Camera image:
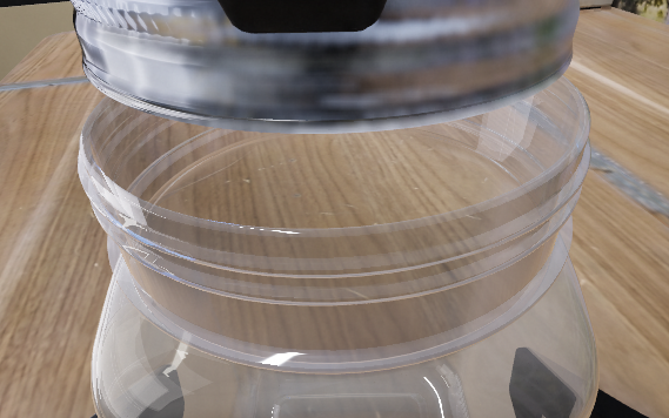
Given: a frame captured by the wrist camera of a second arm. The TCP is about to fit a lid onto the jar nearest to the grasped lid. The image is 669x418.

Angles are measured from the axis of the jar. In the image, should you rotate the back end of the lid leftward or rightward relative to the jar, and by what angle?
Leftward, 2°
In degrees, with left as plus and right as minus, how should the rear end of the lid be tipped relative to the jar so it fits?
+2°
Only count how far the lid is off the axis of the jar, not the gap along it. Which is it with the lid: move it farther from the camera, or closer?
Move it closer to the camera, 18 mm.
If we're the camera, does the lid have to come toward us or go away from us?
toward us
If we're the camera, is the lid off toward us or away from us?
away from us
